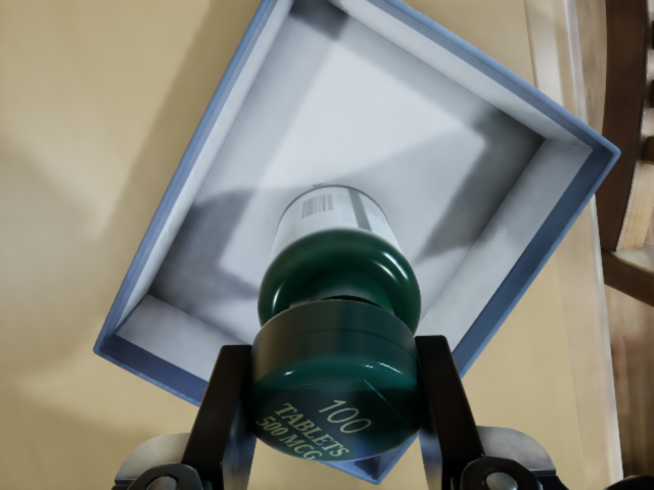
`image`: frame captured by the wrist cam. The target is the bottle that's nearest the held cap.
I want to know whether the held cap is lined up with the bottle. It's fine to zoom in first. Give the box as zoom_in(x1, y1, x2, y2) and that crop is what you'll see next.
zoom_in(170, 170, 460, 460)
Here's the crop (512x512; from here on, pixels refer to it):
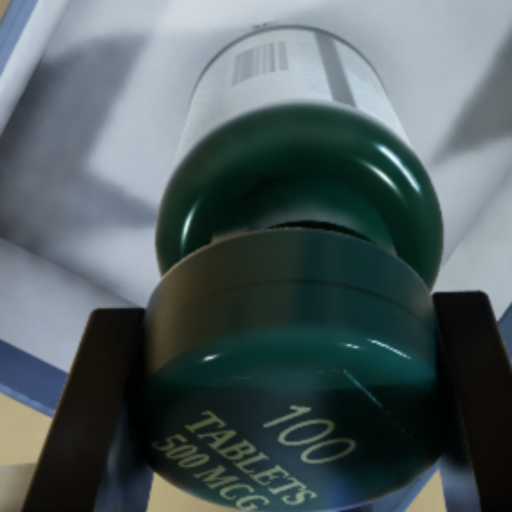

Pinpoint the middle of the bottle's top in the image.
(306, 317)

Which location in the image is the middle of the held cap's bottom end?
(290, 324)

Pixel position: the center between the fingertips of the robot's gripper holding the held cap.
(291, 359)

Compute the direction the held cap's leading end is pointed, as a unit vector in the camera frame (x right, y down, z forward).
[-0.01, -0.64, 0.76]

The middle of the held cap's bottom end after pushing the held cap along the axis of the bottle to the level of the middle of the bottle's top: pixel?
(288, 294)

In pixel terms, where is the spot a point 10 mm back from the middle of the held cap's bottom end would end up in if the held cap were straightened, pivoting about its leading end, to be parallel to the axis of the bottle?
(292, 364)

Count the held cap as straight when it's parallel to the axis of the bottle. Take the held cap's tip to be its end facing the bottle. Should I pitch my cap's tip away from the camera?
Yes.

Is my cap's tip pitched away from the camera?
No.

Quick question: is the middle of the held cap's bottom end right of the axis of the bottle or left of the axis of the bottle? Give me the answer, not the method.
left

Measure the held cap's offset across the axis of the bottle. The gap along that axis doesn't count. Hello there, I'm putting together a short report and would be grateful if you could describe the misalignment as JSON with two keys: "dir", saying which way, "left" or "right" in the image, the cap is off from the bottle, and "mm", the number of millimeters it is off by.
{"dir": "left", "mm": 2}

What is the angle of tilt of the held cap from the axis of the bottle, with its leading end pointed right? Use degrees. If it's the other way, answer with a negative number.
2

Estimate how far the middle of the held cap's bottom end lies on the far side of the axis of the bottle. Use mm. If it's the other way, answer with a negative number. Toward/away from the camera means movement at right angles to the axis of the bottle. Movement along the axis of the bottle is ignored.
-4

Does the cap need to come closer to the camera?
No.

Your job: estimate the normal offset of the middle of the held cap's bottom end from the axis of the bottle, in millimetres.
5
